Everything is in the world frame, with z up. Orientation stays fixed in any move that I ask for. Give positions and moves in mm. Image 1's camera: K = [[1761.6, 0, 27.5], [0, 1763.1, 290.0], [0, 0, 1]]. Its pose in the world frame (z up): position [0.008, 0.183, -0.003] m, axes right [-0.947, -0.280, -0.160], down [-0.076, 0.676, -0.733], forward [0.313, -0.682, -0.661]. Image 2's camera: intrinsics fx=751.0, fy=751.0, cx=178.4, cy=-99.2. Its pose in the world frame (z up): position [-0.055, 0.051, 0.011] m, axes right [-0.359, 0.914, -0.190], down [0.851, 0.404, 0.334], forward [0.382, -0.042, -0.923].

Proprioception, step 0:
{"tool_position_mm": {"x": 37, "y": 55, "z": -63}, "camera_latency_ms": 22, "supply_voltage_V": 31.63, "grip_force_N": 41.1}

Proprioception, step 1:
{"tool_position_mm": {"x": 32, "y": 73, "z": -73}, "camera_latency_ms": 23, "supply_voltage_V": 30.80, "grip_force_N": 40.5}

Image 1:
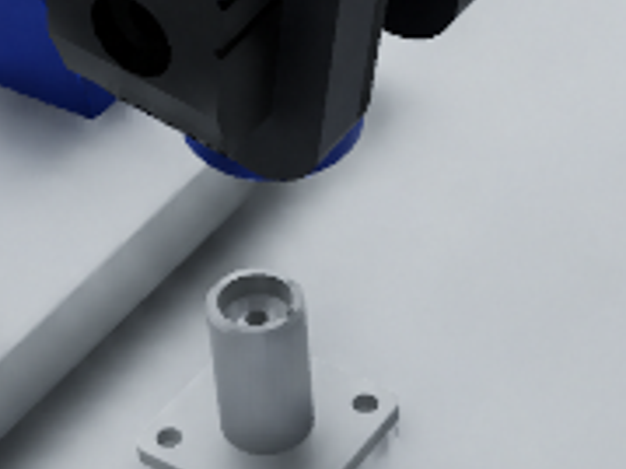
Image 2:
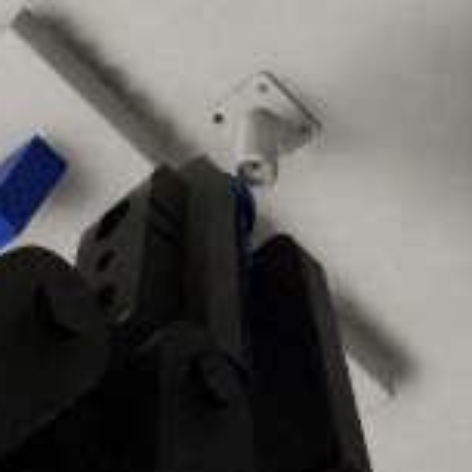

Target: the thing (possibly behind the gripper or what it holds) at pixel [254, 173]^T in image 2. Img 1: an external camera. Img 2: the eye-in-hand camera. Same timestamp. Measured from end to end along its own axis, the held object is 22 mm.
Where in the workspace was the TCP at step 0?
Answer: {"x": 37, "y": 55, "z": -63}
